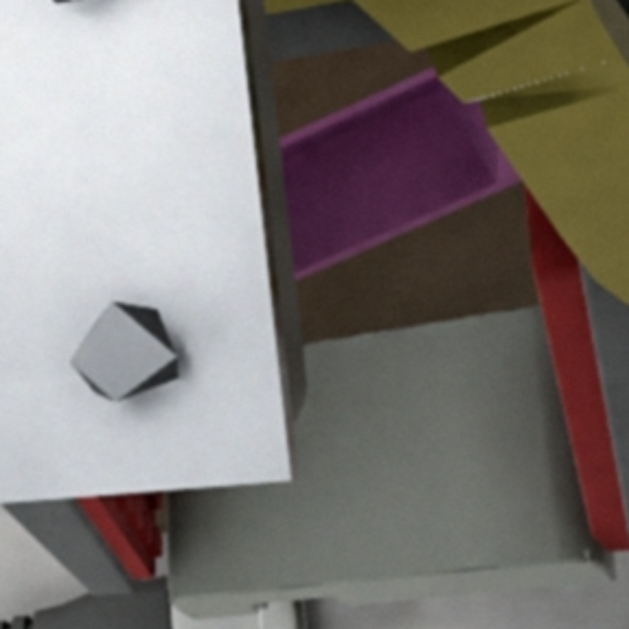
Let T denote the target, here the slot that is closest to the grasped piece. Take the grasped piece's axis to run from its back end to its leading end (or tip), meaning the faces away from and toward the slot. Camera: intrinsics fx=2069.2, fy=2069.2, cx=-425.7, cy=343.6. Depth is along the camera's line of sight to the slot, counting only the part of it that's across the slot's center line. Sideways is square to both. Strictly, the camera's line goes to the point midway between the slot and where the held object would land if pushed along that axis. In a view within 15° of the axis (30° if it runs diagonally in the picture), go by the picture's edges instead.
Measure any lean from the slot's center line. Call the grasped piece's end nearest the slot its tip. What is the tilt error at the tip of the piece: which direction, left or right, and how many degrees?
Right, 20°
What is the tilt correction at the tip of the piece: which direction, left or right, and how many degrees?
Left, 20°
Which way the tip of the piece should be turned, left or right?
It should be turned to the left.
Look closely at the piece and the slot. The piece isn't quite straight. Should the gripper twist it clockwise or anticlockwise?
clockwise
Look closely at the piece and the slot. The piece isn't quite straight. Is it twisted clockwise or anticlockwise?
anticlockwise
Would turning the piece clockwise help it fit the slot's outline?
Yes.
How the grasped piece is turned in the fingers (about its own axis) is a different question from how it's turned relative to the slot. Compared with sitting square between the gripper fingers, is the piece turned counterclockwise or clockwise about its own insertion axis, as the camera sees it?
Counterclockwise
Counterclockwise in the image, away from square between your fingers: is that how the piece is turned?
Yes
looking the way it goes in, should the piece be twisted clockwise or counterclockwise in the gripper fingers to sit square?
clockwise
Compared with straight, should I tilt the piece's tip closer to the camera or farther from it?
Farther from the camera.
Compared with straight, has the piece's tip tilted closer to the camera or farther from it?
Closer to the camera.
